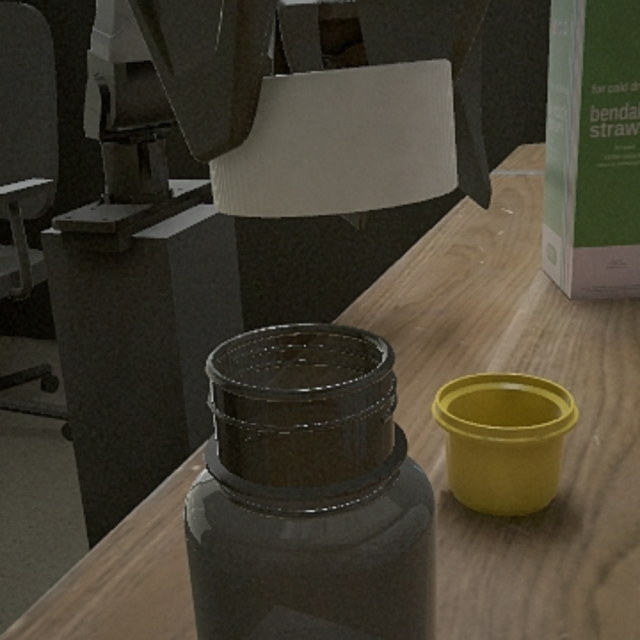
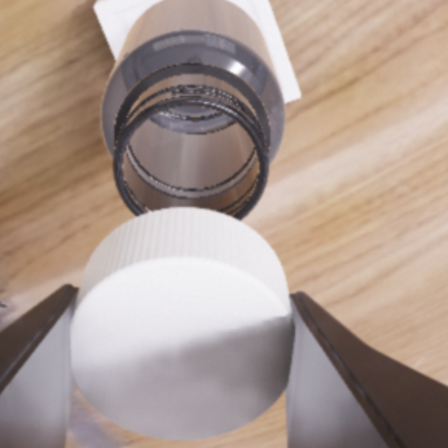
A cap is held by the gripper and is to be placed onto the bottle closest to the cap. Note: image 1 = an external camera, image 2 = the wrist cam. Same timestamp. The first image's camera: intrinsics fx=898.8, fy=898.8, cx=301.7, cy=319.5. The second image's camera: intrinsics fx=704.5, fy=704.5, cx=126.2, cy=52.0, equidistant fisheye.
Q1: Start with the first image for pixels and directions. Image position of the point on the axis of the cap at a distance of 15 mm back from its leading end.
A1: (326, 95)

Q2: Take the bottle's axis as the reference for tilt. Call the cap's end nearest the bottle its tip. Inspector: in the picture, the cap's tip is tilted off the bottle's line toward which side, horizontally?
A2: Right

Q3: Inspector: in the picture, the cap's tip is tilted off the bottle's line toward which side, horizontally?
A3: Right

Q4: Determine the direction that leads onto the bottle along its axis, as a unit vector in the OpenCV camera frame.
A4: [0.06, 0.94, 0.33]

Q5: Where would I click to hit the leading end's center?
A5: (335, 195)

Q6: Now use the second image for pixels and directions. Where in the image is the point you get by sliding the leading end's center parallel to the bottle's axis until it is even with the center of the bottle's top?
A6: (188, 219)

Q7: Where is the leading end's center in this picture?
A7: (183, 299)

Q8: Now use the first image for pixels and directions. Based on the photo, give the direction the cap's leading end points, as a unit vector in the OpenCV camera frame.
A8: [0.10, 0.96, 0.27]

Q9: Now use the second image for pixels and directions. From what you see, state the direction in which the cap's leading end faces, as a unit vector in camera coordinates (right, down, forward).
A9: [0.10, -0.20, 0.97]

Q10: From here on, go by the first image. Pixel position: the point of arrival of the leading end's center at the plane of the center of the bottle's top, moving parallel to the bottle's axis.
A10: (343, 371)

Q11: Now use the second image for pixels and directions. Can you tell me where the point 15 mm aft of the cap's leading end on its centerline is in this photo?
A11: (181, 346)

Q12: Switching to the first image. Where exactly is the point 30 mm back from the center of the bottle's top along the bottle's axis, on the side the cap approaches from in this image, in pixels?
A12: (289, 183)

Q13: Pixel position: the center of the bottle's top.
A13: (300, 353)

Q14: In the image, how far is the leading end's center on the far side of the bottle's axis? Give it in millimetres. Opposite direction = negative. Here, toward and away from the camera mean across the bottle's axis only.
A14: -9

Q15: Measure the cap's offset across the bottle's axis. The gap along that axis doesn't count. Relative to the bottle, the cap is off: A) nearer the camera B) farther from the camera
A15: A

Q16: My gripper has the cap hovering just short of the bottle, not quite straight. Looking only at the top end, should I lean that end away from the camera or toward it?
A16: Toward the camera.

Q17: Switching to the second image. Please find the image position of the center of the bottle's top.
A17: (190, 171)
